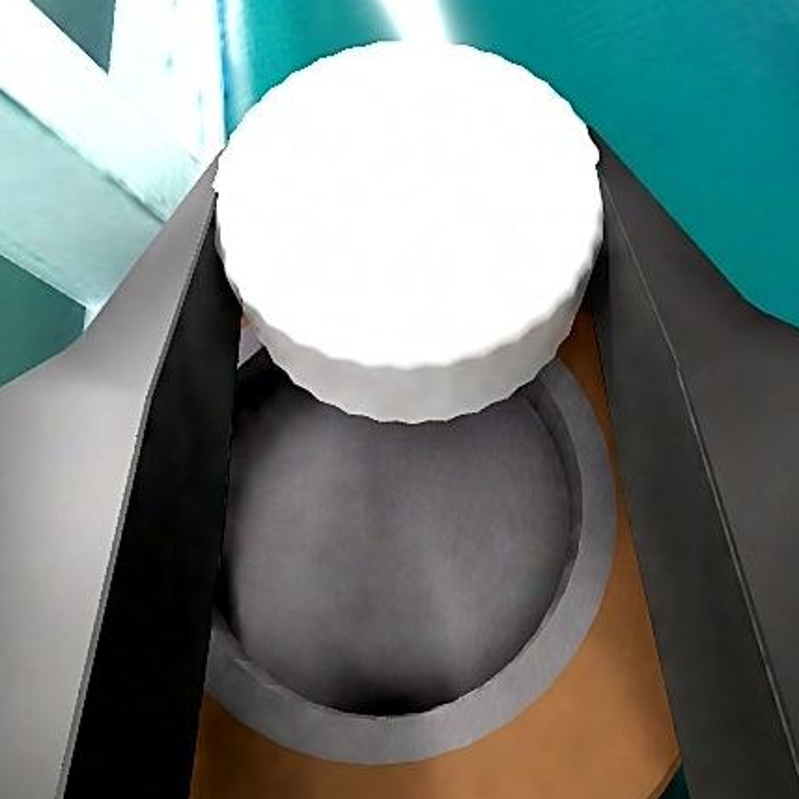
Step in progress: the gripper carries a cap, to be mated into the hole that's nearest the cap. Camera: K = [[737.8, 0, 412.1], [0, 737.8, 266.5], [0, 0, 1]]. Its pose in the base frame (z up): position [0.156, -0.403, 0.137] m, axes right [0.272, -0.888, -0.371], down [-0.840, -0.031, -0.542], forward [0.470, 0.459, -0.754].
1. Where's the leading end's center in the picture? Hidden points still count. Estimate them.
(412, 260)
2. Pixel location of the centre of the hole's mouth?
(379, 483)
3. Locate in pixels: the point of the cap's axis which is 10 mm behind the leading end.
(409, 209)
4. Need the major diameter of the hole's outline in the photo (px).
417
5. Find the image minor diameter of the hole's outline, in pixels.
400
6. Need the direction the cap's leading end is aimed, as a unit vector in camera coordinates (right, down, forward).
[0.04, 0.49, 0.87]
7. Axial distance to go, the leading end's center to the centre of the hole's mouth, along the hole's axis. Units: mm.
Can't tell exactly when looking along the axis: about 1 to 12 mm. A side view would help.
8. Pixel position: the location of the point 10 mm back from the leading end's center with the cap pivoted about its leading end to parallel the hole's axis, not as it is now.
(409, 208)
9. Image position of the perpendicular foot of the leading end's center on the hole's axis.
(371, 458)
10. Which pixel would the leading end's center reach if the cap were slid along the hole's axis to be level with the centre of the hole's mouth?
(415, 301)
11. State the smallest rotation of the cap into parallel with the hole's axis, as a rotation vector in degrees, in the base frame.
[0, 0, 0]
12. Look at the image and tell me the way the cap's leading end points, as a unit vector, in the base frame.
[0.01, 0.35, -0.94]
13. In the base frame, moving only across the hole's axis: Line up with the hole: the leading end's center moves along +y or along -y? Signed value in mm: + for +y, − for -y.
-2.0
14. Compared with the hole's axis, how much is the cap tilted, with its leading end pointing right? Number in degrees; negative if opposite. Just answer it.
0
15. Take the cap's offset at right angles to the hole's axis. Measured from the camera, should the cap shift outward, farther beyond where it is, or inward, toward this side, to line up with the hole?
Inward
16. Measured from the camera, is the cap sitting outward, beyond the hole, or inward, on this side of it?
Outward
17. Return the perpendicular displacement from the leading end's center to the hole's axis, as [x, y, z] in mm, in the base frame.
[-22.0, -2.0, -0.8]
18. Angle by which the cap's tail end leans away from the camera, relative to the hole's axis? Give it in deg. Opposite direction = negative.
0
